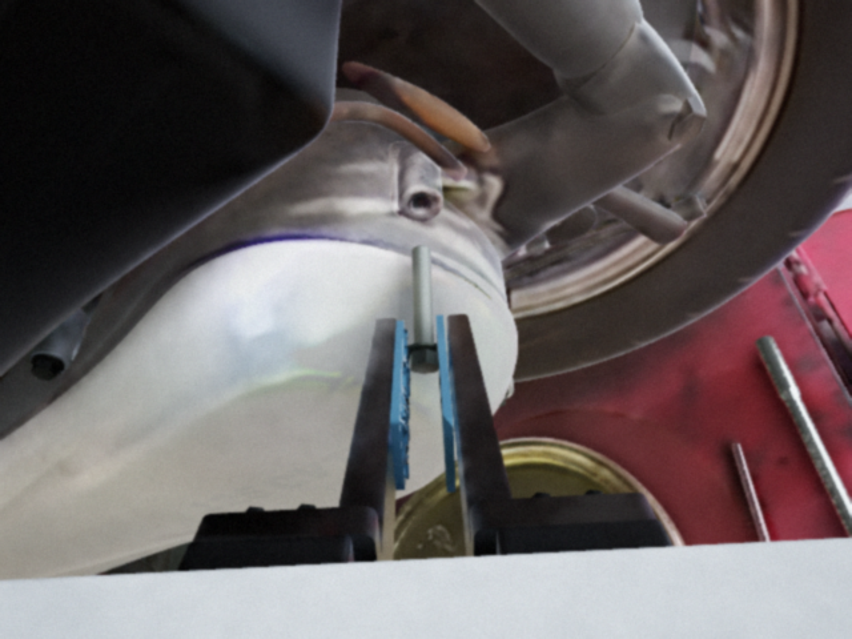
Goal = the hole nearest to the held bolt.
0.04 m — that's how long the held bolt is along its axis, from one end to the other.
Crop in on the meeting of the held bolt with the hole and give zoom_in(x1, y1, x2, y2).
zoom_in(330, 160, 540, 370)
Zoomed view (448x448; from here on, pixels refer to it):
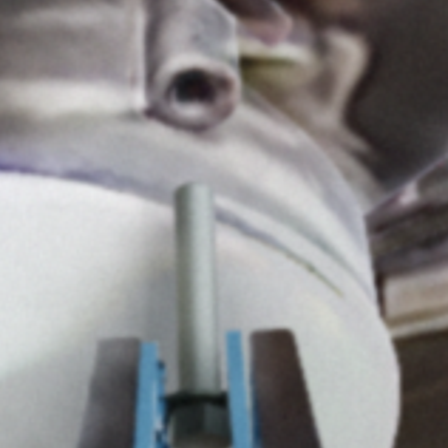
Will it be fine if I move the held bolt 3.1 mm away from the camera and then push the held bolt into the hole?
No. That move goes the wrong way. Swing the held bolt's back end 17° toward the camera, pivoting on its leading end. Move the held bolt 3.1 mm toward the camera. Then slide it straight in.
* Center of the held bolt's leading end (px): (193, 190)
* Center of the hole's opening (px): (192, 96)
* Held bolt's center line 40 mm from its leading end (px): (201, 446)
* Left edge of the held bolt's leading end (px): (173, 191)
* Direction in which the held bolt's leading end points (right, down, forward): [-0.03, -0.91, 0.42]
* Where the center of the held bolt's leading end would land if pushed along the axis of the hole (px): (191, 112)
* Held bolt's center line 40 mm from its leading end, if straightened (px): (200, 403)
